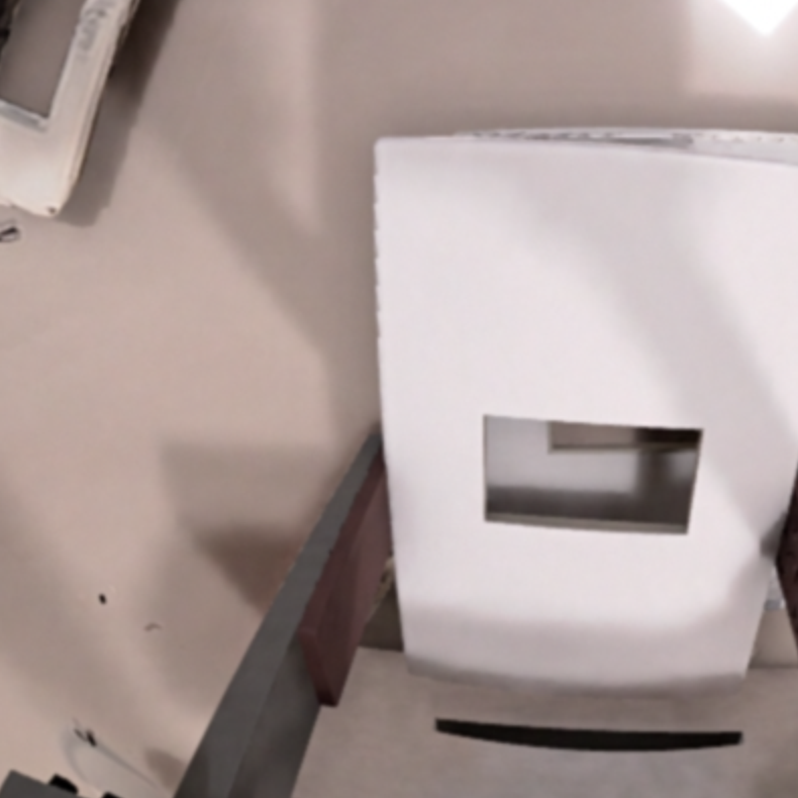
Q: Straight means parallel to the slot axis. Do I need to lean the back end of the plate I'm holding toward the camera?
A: No.
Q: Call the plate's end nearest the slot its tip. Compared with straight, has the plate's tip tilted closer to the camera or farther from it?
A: Farther from the camera.
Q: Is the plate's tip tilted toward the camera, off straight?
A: No.
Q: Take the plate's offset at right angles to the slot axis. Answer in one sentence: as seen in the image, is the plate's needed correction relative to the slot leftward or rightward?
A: Its needed correction is rightward.
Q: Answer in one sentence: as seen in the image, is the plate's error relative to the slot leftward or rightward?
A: Its error is leftward.
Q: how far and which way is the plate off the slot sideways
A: 4.6 mm left
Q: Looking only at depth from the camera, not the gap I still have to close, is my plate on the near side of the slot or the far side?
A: It's on the near side.
